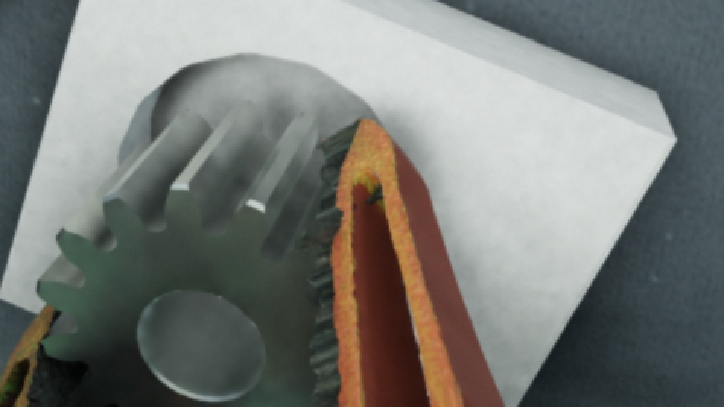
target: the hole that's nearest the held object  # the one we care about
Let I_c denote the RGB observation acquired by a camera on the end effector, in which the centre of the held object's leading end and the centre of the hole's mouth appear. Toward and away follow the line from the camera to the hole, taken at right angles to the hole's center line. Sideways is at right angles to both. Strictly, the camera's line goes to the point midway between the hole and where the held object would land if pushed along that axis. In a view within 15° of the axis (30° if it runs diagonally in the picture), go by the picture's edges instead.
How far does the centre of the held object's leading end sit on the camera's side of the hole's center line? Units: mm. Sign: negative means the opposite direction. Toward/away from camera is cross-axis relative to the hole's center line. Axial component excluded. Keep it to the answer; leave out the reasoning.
-2.4
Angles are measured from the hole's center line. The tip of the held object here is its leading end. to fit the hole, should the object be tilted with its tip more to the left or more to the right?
left
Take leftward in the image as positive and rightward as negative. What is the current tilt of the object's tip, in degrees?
-2.2°
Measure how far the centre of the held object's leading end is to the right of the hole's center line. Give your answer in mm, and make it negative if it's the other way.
2.7
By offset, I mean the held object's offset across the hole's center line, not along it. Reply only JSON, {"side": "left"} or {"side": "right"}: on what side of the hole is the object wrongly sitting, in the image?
{"side": "right"}
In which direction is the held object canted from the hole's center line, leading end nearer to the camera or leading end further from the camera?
Nearer
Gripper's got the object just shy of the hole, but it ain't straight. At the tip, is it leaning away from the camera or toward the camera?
Toward
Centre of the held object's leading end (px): (259, 240)
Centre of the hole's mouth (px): (259, 196)
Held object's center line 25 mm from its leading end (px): (201, 344)
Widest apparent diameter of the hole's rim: 299 px
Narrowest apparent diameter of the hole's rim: 261 px
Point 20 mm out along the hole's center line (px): (225, 263)
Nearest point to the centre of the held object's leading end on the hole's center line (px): (248, 218)
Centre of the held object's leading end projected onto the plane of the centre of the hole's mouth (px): (269, 217)
